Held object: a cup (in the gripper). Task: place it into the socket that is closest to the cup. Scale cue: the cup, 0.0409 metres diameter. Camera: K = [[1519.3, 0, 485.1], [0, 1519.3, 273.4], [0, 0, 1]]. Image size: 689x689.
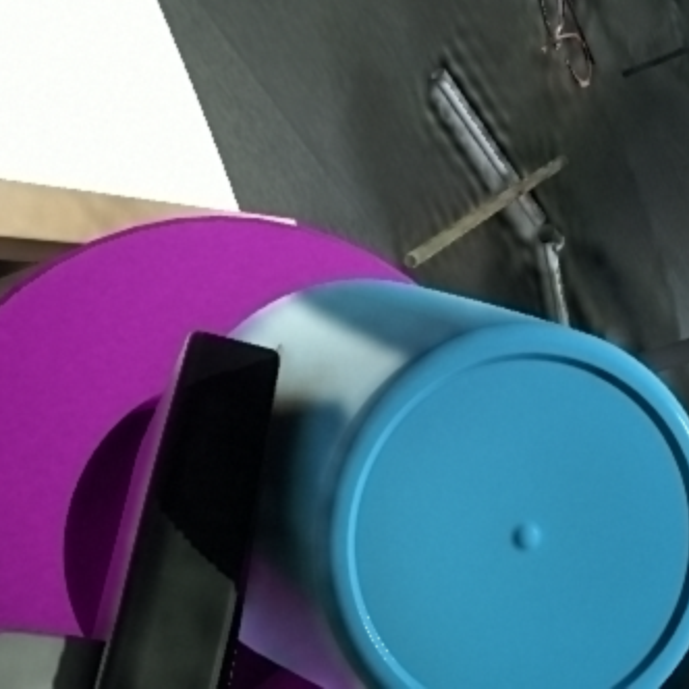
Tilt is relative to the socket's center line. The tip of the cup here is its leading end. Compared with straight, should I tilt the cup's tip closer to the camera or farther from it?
Closer to the camera.

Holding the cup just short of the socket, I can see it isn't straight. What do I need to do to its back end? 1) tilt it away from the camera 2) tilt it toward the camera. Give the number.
1

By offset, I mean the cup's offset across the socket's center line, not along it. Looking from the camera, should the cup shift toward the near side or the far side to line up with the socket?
Near side

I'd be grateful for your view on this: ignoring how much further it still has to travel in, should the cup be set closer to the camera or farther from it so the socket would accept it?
closer

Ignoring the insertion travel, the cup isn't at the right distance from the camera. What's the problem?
It's too far from the camera.

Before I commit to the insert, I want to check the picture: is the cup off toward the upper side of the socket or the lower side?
It's off toward the upper side in the picture.

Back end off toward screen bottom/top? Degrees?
Toward screen bottom, 8°

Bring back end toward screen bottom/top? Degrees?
Toward screen top, 8°
